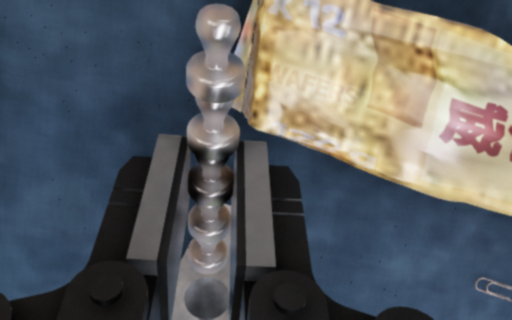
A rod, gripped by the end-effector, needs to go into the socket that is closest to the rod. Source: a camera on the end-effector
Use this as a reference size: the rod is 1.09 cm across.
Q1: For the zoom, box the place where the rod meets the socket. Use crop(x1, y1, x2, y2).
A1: crop(80, 80, 320, 320)
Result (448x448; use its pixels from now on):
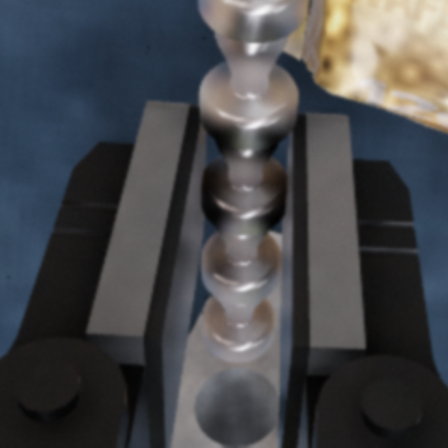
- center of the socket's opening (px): [237, 406]
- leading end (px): [238, 332]
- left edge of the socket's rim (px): [194, 406]
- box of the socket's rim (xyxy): [194, 368, 280, 447]
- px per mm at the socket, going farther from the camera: 5.5
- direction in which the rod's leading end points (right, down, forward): [-0.10, 0.67, 0.74]

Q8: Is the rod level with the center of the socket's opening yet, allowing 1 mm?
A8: no
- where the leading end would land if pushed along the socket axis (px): [236, 397]

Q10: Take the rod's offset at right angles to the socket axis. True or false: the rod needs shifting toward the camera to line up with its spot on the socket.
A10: True

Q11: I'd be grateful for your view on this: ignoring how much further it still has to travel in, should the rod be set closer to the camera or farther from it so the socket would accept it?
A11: closer

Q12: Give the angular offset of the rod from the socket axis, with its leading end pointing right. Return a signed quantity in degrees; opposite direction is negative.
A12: -1
